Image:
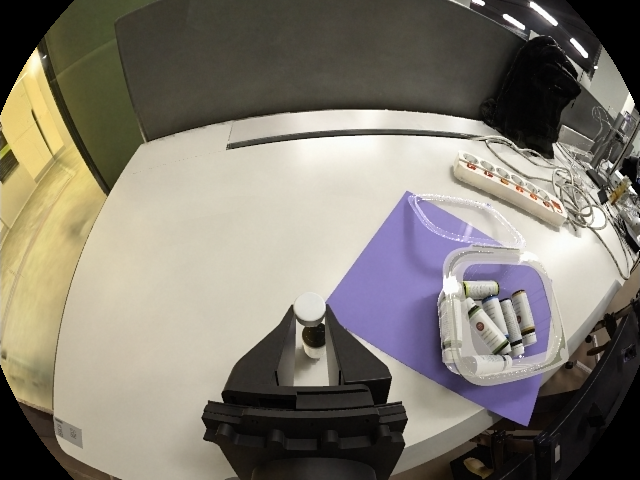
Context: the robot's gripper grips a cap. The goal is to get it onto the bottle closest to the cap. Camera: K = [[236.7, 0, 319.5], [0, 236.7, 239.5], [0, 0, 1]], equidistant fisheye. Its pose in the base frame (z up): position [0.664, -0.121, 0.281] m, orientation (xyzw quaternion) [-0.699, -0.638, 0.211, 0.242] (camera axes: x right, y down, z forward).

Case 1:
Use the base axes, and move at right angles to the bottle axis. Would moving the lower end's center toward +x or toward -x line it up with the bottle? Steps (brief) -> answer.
Move to the right ≈ 3.7 mm, along [0.05, 1.00, 0.00]
Move away from the viewer ≈ -6.1 mm, along [-1.00, 0.05, 0.00]
x: 3.7 × 0.05 + -6.1 × -1.0 = 6.3 mm
Final answer: +x
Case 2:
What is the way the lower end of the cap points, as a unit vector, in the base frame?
[-0.01, 0.00, -1.00]
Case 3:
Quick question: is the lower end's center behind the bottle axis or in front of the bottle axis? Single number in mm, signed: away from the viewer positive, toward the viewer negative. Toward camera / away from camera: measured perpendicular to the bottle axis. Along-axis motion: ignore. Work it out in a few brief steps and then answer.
Lower end at (309, 313), bottle at (315, 331)
Gap along the axis ≈ 28.3 mm
Pushed straight on, it lands at (310, 324)
Its miss has a component of 7.1 px away from the viewer
Scale that way ≈ 1.17 px/mm
Offset = 7.1 / 1.17 = 6.1 mm
Final answer: 6.1
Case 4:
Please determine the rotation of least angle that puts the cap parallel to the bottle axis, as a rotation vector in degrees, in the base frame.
[0, 0, 0]
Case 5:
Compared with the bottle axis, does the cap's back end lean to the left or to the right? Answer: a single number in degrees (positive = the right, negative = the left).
0
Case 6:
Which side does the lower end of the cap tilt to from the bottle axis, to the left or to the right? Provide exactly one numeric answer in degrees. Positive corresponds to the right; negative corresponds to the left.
0
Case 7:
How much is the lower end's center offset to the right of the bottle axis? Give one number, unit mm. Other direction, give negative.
-3.7
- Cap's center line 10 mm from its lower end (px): (309, 308)
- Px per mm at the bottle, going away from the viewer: 1.2
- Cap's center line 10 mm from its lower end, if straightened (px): (309, 307)
